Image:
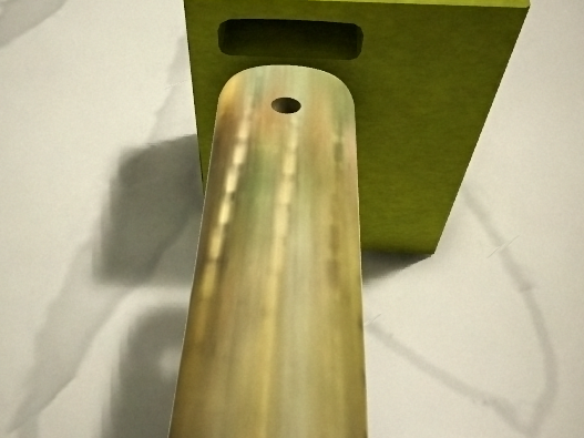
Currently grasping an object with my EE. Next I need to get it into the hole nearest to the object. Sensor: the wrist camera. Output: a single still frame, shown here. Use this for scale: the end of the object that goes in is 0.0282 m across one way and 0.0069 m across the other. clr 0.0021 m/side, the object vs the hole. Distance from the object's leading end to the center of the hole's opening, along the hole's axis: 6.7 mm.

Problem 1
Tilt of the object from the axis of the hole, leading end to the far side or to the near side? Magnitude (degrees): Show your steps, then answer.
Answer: Leading end at [287, 74]
50 mm back along its center line: [278, 225]
If it were straight, that would be at [276, 267]
The difference has a component of 35.7 px to the near side
At about 3.01 px/mm, that's 35.7 / 3.01 = 11.9 mm
Its back end leans asin(11.9 / 50) = 14° that way, so its leading end points to the far side
=> 14 deg to the far side
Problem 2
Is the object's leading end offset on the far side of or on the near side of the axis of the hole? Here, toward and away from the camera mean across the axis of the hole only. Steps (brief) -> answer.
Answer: Leading end at [287, 74], hole at [289, 39]
Gap along the axis ≈ 6.7 mm
Pushed straight in, it lands at [288, 53]
Its miss has a component of 14.5 px to the far side
Scale that way ≈ 3.36 px/mm
Offset = 14.5 / 3.36 = 4.3 mm
=> Far side
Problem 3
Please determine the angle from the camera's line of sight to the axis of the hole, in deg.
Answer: 41
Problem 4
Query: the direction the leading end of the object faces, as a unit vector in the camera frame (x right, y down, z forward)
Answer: [0.09, -0.65, 0.76]
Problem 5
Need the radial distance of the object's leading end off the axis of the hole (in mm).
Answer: 4.3
